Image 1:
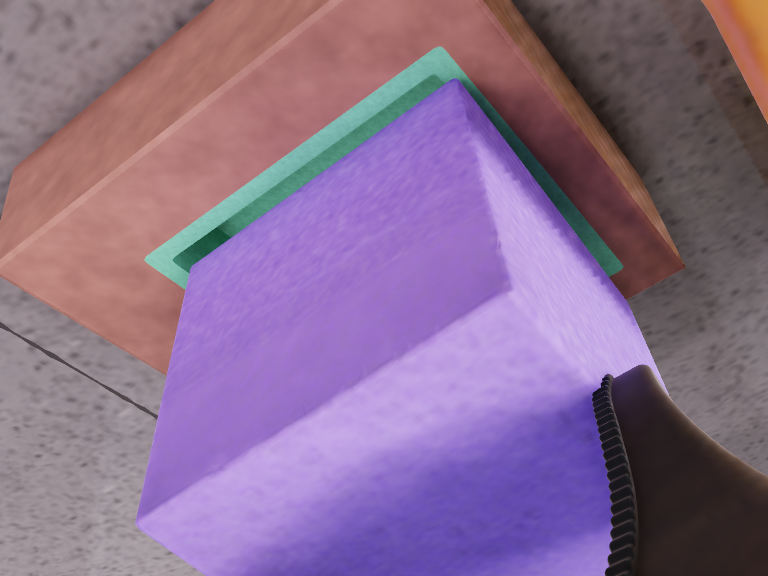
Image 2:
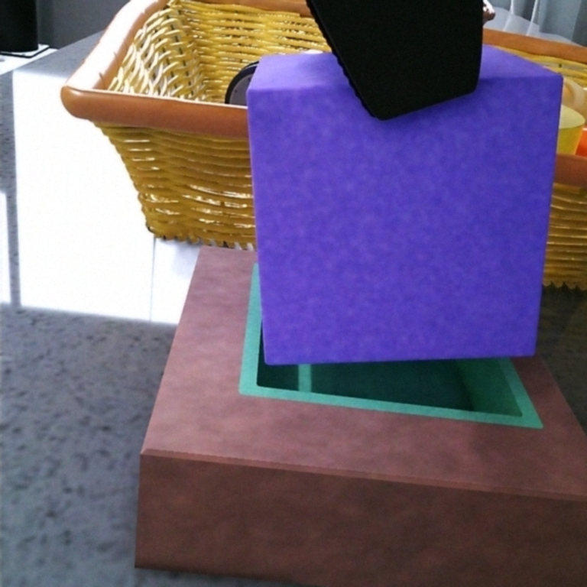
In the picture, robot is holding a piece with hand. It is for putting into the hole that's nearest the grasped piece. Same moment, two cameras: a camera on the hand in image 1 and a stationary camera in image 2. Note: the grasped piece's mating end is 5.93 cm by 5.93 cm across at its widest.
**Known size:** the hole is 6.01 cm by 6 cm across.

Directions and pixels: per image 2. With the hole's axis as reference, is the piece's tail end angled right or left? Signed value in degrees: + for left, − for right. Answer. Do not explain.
11
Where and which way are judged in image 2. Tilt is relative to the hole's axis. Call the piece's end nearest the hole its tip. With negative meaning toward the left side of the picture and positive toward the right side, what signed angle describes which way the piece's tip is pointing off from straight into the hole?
+11°
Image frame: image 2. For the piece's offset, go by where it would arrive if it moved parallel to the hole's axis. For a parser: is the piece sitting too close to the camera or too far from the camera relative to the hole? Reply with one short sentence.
It is too far from the camera.
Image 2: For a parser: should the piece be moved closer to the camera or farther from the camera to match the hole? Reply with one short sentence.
It should be moved closer to the camera.
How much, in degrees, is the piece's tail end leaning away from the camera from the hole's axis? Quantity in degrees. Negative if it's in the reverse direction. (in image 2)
1
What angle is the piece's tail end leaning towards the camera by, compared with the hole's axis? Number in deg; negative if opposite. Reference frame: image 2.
-1
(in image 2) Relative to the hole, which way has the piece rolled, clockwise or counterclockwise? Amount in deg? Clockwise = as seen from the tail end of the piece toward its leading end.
clockwise, 1°
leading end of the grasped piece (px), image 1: [415, 284]
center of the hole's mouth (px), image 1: [395, 263]
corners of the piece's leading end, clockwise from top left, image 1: [188, 266], [455, 73], [630, 302], [385, 444]
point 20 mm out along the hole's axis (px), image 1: [410, 341]
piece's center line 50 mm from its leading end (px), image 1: [442, 487]
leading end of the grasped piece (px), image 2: [385, 305]
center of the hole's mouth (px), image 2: [377, 333]
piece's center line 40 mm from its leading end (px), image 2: [386, 150]
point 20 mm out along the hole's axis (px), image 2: [392, 263]
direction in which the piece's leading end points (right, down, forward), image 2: [0.05, 0.91, 0.41]
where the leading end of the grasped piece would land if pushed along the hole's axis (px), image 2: [380, 328]
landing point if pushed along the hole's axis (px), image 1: [410, 259]
